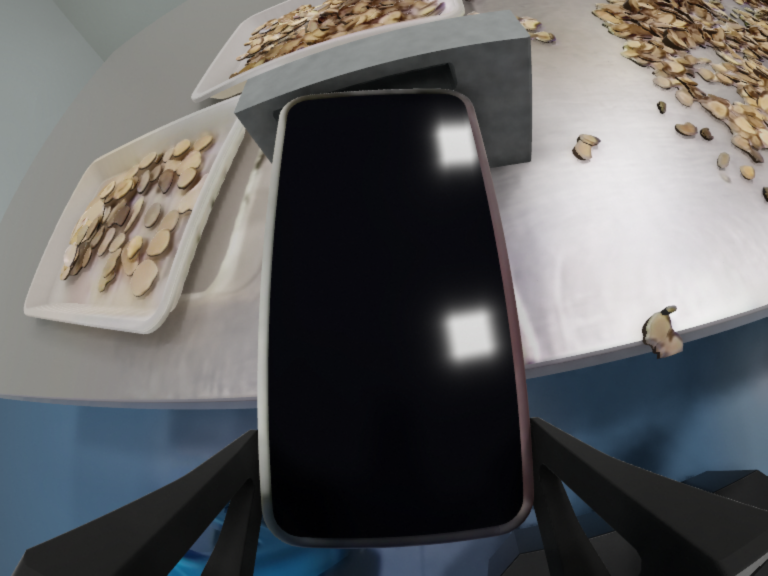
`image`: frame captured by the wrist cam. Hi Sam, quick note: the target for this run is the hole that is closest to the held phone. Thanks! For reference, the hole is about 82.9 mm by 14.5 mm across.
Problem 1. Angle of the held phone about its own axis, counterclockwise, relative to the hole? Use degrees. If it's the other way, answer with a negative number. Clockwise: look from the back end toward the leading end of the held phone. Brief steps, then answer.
Across its leading end, its midline runs from [297, 103] to [454, 96]
Matched to the hole, that would run from [303, 117] to [455, 81]
So it's rolled about 15° clockwise
Answer: -15
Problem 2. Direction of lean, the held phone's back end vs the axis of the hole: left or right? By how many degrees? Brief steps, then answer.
Leading end at [376, 97]
50 mm back along its center line: [381, 191]
If it were straight, that would be at [379, 180]
The difference has a component of 2.0 px right
At about 2.9 px/mm, that's 2.0 / 2.9 = 0.7 mm
Its back end leans asin(0.7 / 50) = 1° that way, so its leading end points left
Answer: 1° right
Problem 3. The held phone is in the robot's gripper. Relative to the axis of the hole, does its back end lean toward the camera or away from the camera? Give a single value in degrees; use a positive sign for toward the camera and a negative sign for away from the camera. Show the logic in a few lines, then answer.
Leading end at [376, 97]
50 mm back along its center line: [381, 191]
If it were straight, that would be at [379, 180]
The difference has a component of 13.0 px away from the camera
At about 1.93 px/mm, that's 13.0 / 1.93 = 6.7 mm
Its back end leans asin(6.7 / 50) = 8° that way, so its leading end points toward the camera
Answer: -8
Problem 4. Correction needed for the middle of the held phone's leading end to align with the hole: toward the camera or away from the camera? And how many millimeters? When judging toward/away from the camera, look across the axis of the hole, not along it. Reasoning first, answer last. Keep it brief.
Leading end at [376, 97], hole at [362, 96]
Gap along the axis ≈ 3.1 mm
Pushed straight in, it lands at [375, 93]
Its miss has a component of 3.3 px toward the camera
Scale that way ≈ 1.84 px/mm
Offset = 3.3 / 1.84 = 1.8 mm
Answer: 1.8 mm away
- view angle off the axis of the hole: 34°
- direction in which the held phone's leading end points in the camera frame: [-0.05, -0.95, 0.32]
